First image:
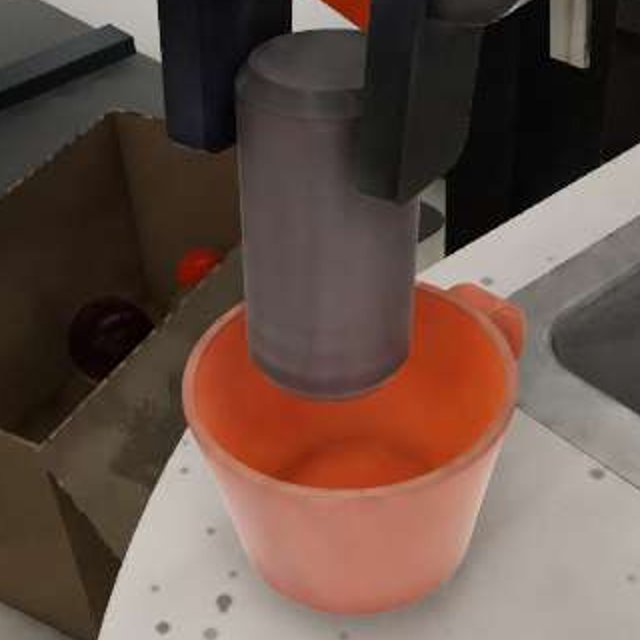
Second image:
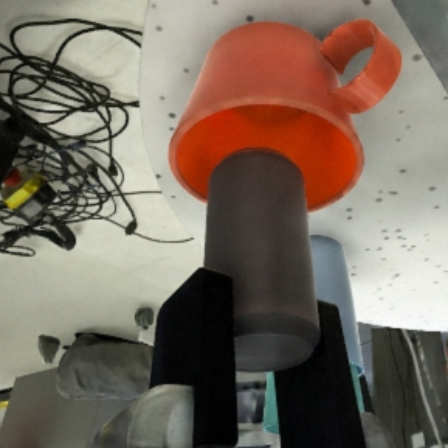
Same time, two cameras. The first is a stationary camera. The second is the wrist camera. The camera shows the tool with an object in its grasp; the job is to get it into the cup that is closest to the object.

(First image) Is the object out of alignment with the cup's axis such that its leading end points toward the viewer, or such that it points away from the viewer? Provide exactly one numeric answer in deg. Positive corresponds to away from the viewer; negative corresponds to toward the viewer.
-5
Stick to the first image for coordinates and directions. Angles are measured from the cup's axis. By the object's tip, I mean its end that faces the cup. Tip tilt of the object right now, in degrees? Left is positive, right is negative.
+3°
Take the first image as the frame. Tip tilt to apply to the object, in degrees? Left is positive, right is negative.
-3°
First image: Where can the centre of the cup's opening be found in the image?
(347, 372)
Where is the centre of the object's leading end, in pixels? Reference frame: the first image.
(328, 360)
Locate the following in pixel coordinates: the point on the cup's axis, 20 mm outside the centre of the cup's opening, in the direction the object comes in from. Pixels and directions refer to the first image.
(342, 280)
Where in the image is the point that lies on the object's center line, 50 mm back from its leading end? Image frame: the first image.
(330, 83)
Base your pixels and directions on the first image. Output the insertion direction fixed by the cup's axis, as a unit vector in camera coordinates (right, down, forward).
[0.10, 0.73, 0.68]
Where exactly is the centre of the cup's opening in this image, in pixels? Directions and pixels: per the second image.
(267, 168)
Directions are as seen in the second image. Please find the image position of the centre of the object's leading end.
(256, 174)
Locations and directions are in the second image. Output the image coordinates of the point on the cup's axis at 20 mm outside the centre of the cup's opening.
(265, 226)
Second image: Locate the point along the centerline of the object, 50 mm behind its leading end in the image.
(260, 338)
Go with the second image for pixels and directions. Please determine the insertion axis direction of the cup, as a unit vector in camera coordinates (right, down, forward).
[-0.01, -0.82, 0.57]
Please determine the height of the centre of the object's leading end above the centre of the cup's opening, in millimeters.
2.8 mm
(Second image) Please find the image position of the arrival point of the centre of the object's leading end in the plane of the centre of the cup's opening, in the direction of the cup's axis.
(256, 167)
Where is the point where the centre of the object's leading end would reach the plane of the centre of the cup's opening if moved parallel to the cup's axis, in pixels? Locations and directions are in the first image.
(329, 371)
